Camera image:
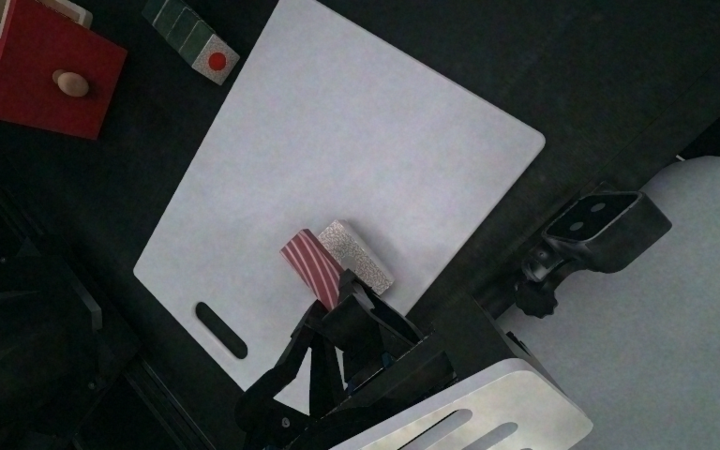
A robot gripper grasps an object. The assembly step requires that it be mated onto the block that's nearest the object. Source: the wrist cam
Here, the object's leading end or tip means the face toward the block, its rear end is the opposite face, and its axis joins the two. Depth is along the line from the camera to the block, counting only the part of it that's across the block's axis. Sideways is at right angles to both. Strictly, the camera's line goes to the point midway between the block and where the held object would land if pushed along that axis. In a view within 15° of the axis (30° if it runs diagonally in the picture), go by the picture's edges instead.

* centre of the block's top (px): (348, 264)
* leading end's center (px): (330, 278)
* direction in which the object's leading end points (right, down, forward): [0.26, -0.03, 0.96]
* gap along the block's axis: 33.7 mm
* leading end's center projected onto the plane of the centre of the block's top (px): (345, 269)
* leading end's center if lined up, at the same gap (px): (333, 272)
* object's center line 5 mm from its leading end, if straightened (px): (327, 279)

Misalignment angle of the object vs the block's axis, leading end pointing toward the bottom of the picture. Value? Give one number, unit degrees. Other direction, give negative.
-0.3

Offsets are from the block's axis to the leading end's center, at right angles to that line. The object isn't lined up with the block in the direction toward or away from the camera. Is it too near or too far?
Too far

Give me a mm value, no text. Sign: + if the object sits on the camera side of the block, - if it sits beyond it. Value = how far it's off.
-4.4
